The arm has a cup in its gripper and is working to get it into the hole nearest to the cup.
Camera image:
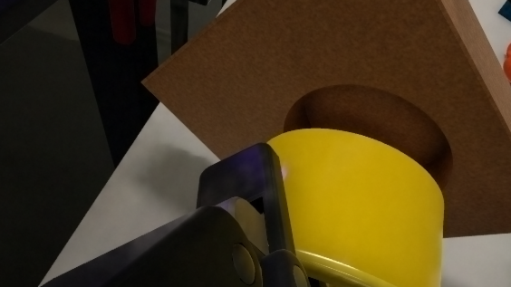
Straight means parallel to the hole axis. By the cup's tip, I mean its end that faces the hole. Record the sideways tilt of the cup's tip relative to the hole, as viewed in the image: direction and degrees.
Left, 4°

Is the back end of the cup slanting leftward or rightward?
It slants rightward.

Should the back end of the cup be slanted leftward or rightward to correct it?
It should be slanted leftward.

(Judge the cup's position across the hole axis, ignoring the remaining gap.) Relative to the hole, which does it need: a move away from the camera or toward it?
away

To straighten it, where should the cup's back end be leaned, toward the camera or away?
It should be leaned toward the camera.

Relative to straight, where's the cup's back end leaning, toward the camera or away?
It's leaning away from the camera.
